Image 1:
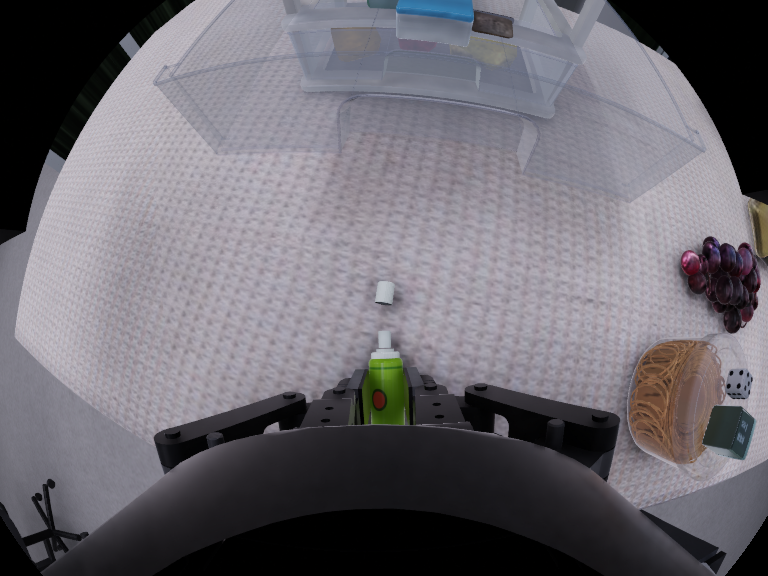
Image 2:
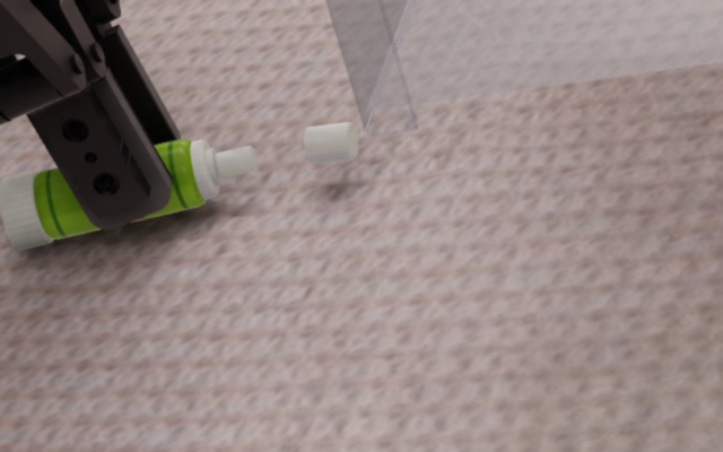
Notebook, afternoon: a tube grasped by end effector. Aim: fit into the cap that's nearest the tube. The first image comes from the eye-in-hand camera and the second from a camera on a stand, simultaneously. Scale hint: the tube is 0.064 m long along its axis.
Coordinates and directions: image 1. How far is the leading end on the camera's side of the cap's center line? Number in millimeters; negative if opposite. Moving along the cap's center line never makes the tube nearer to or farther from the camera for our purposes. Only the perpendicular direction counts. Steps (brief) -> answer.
Image 1: leading end at (384, 331), cap at (383, 303)
Image 2: leading end at (253, 158), cap at (310, 145)
Let g be the gap along the axis, d the offset away from image 1's camera, and s the offset to the right in image 1
s ≈ 2.6 mm
In image 1 it looks 14.2 mm out along the axis: 0.99 g + 0.16 d = 14.2
In image 2 it looks 1.3 mm across the axis (down is positive): 0.87 d + 0.49 s = 1.3
Solving: g = 14.3 mm, d = 0.0 mm
So: 0.0
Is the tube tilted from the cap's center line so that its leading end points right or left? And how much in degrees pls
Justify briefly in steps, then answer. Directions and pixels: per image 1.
Leading end at (384, 331)
30 mm back along its center line: (386, 388)
If it were straight, that would be at (376, 387)
The difference has a component of 10.7 px right
At about 1.93 px/mm, that's 10.7 / 1.93 = 5.5 mm
Its rear end leans asin(5.5 / 30) = 11° that way, so its leading end points left
So: Left, 11°
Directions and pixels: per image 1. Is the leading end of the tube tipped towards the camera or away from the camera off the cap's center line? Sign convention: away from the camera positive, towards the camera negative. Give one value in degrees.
-1
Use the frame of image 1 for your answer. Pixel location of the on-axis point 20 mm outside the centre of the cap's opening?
(378, 340)
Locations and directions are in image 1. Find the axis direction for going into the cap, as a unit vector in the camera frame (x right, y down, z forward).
[0.14, -0.97, 0.21]
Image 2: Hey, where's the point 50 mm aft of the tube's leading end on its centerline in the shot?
(63, 202)
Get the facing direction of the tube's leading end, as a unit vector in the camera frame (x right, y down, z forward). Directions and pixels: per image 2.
[0.96, -0.22, -0.15]
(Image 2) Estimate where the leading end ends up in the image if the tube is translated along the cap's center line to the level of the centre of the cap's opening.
(308, 151)
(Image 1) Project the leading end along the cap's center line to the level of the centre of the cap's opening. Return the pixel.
(388, 304)
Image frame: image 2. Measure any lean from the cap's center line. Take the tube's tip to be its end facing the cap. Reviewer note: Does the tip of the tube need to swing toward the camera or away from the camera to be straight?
The tip needs to swing 9° toward the camera.
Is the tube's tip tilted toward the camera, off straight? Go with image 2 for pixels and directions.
No.
